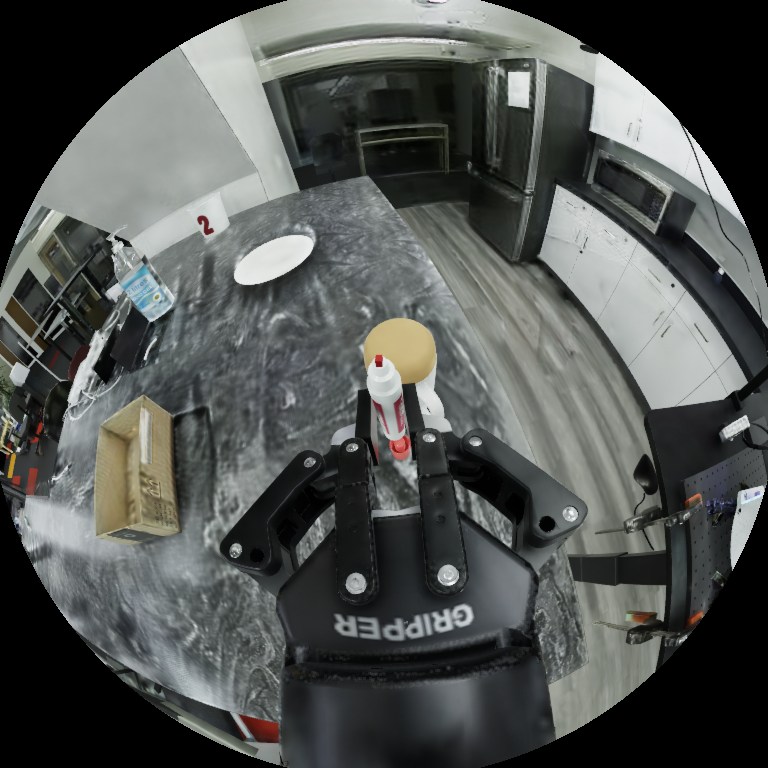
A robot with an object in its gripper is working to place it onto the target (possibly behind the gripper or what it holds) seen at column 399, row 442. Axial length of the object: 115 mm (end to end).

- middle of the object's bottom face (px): [394, 430]
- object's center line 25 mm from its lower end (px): [392, 421]
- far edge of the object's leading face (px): [392, 420]
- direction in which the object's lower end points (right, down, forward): [0.09, 0.42, 0.90]
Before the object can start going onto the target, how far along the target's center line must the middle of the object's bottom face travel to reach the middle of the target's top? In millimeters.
Can't tell exactly from this far: about 5 to 30 mm. A closer look would help.
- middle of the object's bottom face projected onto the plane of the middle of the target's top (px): [396, 439]
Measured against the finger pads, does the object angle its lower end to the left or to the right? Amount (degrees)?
0°
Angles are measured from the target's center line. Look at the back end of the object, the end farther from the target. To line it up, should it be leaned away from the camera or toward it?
Away
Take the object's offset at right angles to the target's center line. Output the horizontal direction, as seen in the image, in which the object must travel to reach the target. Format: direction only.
right
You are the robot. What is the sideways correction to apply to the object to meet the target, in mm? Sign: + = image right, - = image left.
+2.2 mm
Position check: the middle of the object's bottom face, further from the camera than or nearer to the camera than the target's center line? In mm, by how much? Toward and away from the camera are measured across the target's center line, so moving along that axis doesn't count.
2.8 mm further
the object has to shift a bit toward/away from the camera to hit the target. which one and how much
toward, 2.8 mm
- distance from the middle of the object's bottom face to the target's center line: 3.6 mm
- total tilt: 6°
